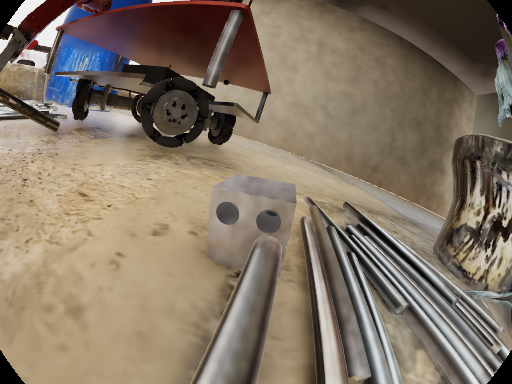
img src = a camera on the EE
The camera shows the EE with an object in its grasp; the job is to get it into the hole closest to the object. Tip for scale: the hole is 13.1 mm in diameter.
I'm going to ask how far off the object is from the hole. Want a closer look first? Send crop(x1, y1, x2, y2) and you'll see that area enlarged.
crop(190, 180, 330, 320)
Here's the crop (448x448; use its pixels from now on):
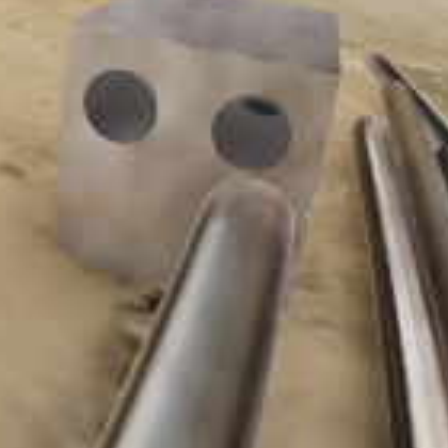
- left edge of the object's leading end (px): [203, 202]
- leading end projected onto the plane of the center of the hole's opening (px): [265, 151]

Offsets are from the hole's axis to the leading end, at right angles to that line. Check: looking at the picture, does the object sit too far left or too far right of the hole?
Too far right
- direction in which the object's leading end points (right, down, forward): [0.19, -0.24, 0.95]
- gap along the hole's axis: 23.1 mm
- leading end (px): [248, 215]
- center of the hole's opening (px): [251, 134]
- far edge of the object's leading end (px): [237, 252]

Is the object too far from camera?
Yes

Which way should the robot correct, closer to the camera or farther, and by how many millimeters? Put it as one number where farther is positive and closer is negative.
-2.2 mm
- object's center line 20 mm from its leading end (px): [222, 305]
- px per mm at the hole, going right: 6.1

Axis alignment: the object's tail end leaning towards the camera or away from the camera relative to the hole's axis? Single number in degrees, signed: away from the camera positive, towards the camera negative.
2

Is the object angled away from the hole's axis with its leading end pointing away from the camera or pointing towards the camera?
towards
